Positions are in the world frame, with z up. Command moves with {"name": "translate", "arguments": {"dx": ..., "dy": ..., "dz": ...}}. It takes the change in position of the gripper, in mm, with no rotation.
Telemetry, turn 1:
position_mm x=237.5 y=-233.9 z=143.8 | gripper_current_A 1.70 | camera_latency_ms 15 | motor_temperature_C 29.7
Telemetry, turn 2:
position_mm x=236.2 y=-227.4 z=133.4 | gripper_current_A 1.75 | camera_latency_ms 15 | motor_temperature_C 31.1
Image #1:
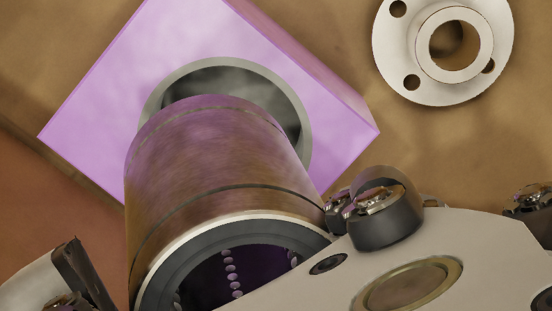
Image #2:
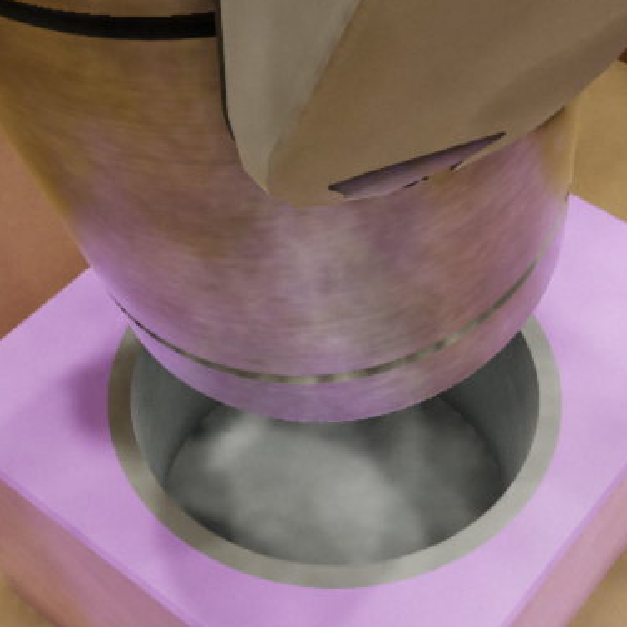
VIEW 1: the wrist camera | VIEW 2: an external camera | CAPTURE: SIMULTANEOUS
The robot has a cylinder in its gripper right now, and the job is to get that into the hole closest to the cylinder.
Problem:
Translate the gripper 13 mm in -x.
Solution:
{"name": "translate", "arguments": {"dx": -13.0, "dy": 0.0, "dz": 0.0}}
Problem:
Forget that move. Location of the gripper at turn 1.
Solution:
x=237.5 y=-233.9 z=143.8
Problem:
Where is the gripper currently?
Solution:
x=236.2 y=-227.4 z=133.4
